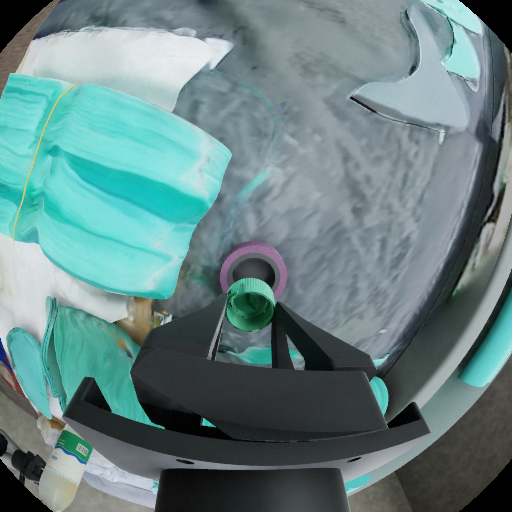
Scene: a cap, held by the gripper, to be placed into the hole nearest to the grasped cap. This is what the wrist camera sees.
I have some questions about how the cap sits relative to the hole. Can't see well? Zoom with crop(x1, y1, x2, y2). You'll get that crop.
crop(230, 230, 330, 330)
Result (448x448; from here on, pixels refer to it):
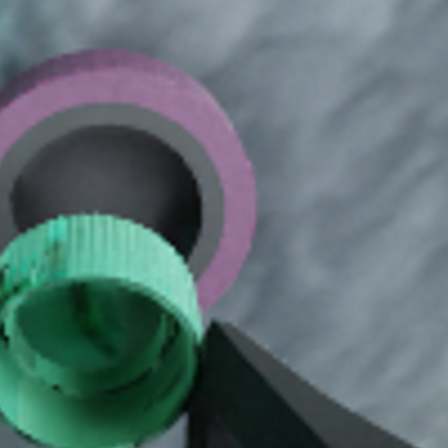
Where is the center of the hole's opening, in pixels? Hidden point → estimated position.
(105, 217)
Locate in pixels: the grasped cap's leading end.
(89, 304)
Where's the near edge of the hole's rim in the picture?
(95, 125)
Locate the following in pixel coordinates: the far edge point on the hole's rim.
(115, 303)
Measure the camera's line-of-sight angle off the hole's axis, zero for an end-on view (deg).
24
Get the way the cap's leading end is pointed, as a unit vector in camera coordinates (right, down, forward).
[-0.04, -0.37, 0.93]
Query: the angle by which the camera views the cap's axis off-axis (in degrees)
32
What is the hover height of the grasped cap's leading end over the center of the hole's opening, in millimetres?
27.8
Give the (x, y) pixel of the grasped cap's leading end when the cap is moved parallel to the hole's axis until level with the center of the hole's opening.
(82, 228)
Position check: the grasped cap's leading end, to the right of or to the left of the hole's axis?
Left
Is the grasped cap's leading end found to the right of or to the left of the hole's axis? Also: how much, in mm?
4.3 mm left
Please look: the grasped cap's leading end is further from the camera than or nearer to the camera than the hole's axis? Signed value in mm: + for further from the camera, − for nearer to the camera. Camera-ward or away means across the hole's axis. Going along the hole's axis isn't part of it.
1.6
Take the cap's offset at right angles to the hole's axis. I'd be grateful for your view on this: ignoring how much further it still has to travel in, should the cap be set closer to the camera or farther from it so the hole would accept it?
closer
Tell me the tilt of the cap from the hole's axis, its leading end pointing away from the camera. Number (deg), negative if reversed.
-4
